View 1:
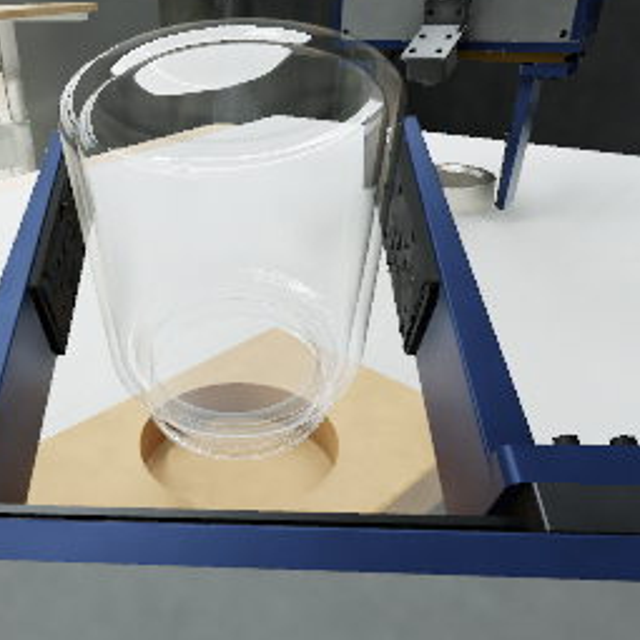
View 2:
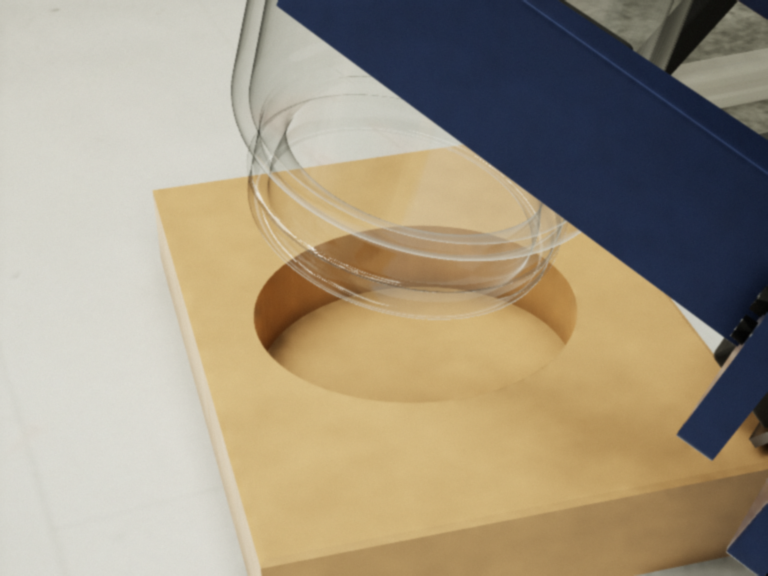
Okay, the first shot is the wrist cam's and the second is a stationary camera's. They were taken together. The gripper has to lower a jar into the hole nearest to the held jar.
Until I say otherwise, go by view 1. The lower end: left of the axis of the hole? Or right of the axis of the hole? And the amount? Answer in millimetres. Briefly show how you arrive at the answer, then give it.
Lower end at (235, 381), hole at (237, 437)
Gap along the axis ≈ 20.3 mm
Pushed straight in, it lands at (236, 431)
Its miss has a component of 0.9 px left
Scale that way ≈ 3.0 px/mm
Offset = 0.9 / 3.0 = 0.3 mm
Answer: left, 0.3 mm
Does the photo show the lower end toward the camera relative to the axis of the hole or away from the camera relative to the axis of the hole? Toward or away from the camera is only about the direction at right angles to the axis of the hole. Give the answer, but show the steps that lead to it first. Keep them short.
View 1: lower end at (235, 381), hole at (237, 437)
View 2: lower end at (399, 217), hole at (415, 306)
Let g be the gap along the axis, d the offset away from view 1's camera, and s the offset to the right in view 1
s ≈ -0.3 mm
In view 1 it looks 17.7 mm out along the axis: 0.78 g + 0.62 d = 17.7
In view 2 it looks -2.8 mm across the axis (right is positive): -0.88 d + 0.48 s = -2.8
Solving: g = 20.3 mm, d = 3.0 mm
Answer: away
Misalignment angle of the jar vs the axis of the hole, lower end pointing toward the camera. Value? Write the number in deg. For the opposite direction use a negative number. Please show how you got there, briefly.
If it were straight, the jar would be seen about 56° from end-on
It's seen about 40° from end-on
Its tail end leans 56 - 40 = 16° toward the camera, so its lower end points away from the camera
Answer: -16
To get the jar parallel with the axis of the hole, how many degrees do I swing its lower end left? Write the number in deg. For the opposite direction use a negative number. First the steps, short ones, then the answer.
Lower end at (235, 381)
50 mm back along its center line: (233, 262)
If it were straight, that would be at (232, 236)
The difference has a component of 0.1 px left
At about 3.59 px/mm, that's 0.1 / 3.59 = 0.0 mm
Its tail end leans asin(0.0 / 50) = 0° that way
Answer: 0
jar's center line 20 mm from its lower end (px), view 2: (423, 136)
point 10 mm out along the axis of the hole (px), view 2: (414, 264)
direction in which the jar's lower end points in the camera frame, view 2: [-0.22, 0.74, 0.63]
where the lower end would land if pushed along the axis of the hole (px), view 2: (401, 303)
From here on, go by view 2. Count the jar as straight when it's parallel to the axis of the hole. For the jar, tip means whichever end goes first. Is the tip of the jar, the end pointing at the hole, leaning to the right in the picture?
No
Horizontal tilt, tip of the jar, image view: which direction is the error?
Left
